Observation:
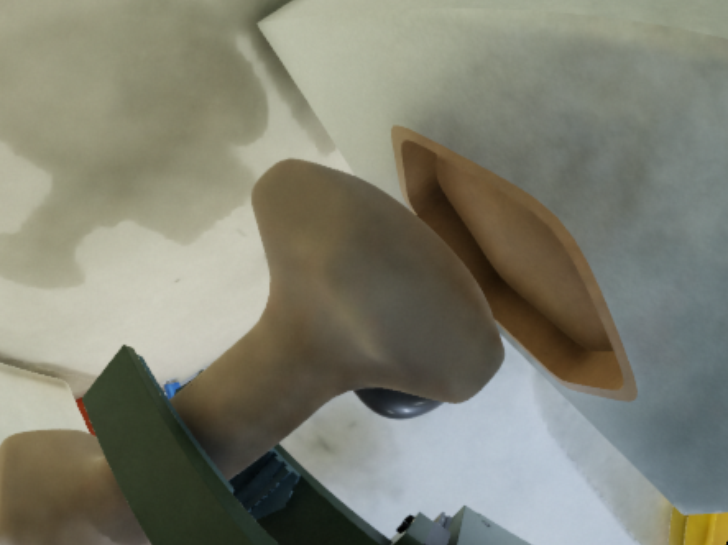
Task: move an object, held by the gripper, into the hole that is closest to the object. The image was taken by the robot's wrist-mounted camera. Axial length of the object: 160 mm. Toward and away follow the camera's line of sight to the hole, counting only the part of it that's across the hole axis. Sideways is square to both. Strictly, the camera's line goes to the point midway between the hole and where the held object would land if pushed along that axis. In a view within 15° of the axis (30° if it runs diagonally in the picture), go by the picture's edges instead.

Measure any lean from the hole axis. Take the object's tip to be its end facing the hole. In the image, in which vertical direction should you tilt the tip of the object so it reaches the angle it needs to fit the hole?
Down

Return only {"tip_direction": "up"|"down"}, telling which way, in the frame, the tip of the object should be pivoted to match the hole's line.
{"tip_direction": "down"}

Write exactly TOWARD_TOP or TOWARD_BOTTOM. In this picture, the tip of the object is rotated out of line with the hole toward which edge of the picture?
TOWARD_TOP

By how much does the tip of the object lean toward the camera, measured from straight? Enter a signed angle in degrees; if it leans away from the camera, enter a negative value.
-2°

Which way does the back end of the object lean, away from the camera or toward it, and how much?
Toward the camera, 2 degrees.

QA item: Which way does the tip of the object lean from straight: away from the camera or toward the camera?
The tip leans 2° away from the camera.

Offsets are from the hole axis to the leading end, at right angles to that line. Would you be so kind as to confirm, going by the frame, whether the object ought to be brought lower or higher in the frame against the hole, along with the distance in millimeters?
Lower, 21 mm

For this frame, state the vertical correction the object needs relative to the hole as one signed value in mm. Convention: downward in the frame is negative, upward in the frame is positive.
-21 mm

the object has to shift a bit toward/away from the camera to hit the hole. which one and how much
toward, 3 mm
